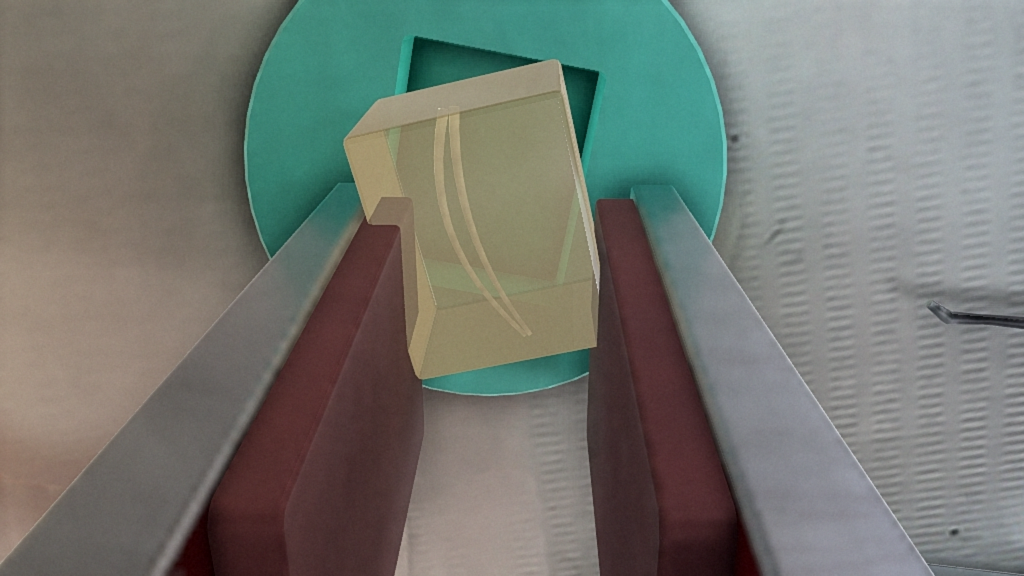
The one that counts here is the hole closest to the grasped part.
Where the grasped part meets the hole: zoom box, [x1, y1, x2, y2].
[300, 0, 740, 440]
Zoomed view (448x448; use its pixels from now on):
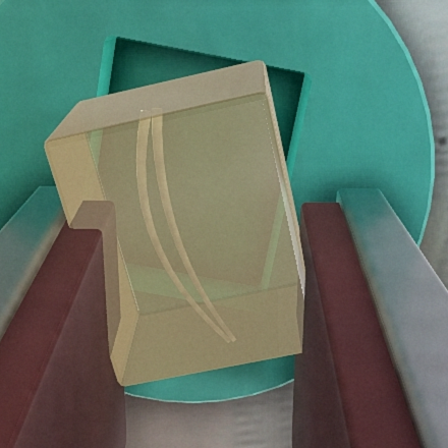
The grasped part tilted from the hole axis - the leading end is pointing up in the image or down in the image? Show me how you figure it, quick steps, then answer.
Leading end at [197, 194]
10 mm back along its center line: [190, 233]
If it were straight, that would be at [192, 220]
The difference has a component of 12.5 px down in the image
At about 12.49 px/mm, that's 12.5 / 12.49 = 1.0 mm
Its rear end leans asin(1.0 / 10) = 6° that way, so its leading end points up in the image
Answer: up
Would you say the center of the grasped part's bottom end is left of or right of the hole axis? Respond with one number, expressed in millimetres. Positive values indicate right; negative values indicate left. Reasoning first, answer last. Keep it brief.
Leading end at [197, 194], hole at [187, 180]
Gap along the axis ≈ 3.6 mm
Pushed straight in, it lands at [198, 186]
Its miss has a component of 11.2 px right
Scale that way ≈ 10.83 px/mm
Offset = 11.2 / 10.83 = 1.0 mm
Answer: +1.0
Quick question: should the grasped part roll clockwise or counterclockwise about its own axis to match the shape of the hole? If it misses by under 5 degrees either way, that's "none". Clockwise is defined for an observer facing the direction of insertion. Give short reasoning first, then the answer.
Across its leading end, its midline runs from [108, 213] to [288, 175]
Matched to the hole, that would run from [105, 177] to [288, 211]
So it's rolled about 23° counterclockwise
Answer: clockwise
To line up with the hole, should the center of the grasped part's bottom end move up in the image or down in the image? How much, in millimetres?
up, 0.6 mm
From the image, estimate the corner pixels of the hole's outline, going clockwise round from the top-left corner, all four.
[105, 34], [313, 74], [262, 313], [71, 278]
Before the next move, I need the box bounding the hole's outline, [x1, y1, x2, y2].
[71, 34, 313, 313]
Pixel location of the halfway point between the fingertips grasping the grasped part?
[208, 326]
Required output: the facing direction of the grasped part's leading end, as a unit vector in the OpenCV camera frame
[0.03, -0.40, 0.91]
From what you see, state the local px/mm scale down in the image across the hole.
10.7
